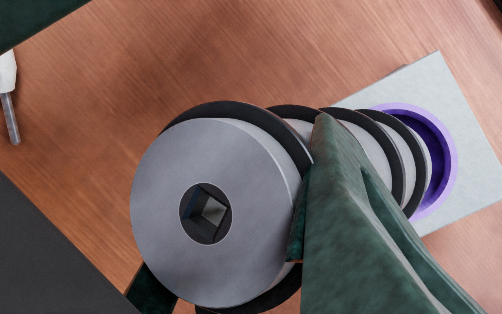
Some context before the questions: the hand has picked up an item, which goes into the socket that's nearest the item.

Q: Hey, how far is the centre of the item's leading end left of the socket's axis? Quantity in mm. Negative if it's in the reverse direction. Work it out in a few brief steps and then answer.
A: Leading end at x=383, y=167, socket at x=394, y=163
Gap along the axis ≈ 5.3 mm
Pushed straight in, it lands at x=383, y=167
Its miss has a component of 11.2 px left
Scale that way ≈ 2.6 px/mm
Offset = 11.2 / 2.6 = 4.3 mm
Final answer: 4.3
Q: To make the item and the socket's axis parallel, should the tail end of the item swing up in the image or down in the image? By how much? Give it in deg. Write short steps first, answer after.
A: Leading end at x=383, y=167
50 mm back along its center line: x=341, y=178
If it were straight, that would be at x=382, y=168
The difference has a component of 10.0 px down in the image
At about 3.23 px/mm, that's 10.0 / 3.23 = 3.1 mm
Its tail end leans asin(3.1 / 50) = 4° that way, so its leading end points up in the image
Final answer: 4° up
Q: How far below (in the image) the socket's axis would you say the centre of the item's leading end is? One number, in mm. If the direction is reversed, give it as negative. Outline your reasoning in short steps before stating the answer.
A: Leading end at x=383, y=167, socket at x=394, y=163
Gap along the axis ≈ 5.3 mm
Pushed straight in, it lands at x=383, y=167
Its miss has a component of 4.1 px down in the image
Scale that way ≈ 2.53 px/mm
Offset = 4.1 / 2.53 = 1.6 mm
Final answer: 1.6
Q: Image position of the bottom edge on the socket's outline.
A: x=394, y=217
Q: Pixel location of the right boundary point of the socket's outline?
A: x=451, y=163
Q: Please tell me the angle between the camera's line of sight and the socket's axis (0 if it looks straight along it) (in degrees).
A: 1
